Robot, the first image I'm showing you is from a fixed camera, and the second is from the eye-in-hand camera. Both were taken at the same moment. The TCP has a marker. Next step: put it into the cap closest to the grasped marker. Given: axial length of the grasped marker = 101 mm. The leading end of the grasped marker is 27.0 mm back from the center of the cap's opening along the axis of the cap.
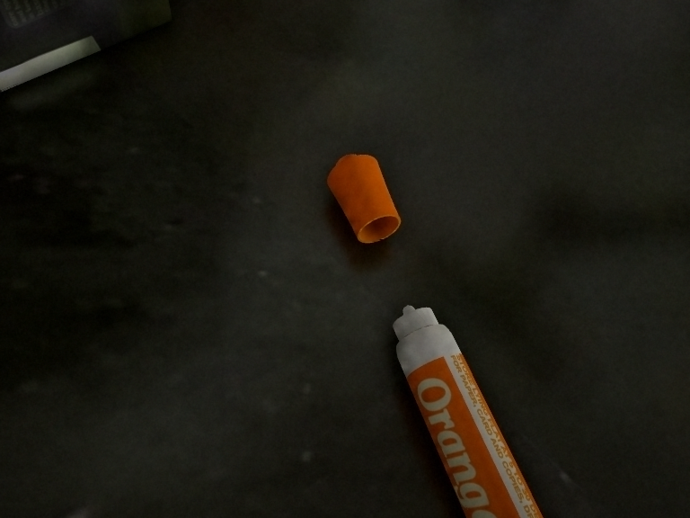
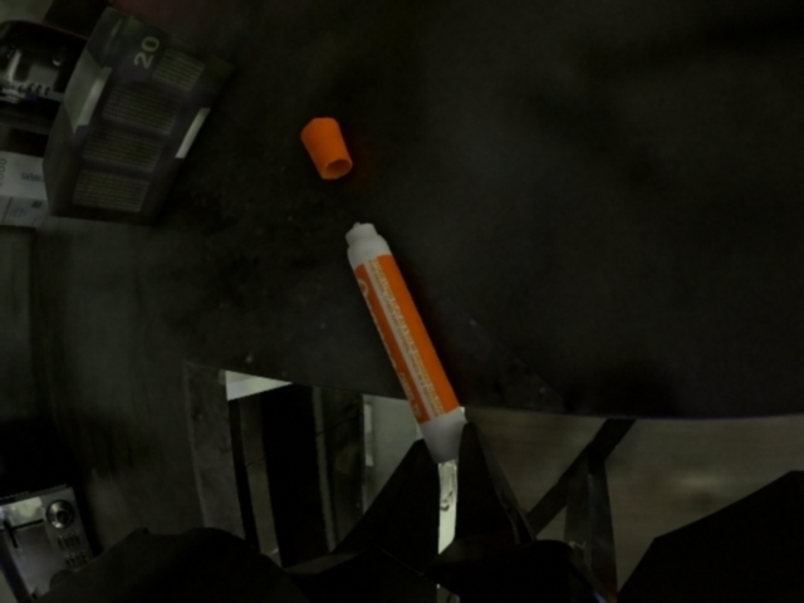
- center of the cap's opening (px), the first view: (379, 229)
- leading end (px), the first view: (406, 306)
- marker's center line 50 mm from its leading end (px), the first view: (486, 477)
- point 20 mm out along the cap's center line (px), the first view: (404, 282)
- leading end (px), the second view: (356, 223)
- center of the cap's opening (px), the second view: (336, 169)
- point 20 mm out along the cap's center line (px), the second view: (352, 206)
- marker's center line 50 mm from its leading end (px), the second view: (403, 334)
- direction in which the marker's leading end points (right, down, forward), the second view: [-0.40, -0.90, 0.19]
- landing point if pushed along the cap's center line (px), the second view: (333, 172)
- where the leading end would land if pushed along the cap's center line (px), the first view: (372, 232)
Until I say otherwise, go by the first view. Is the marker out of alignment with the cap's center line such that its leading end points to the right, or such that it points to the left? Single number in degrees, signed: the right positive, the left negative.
0.2
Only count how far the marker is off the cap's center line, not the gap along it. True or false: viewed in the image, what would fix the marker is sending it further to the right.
True
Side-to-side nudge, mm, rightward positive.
2.5 mm
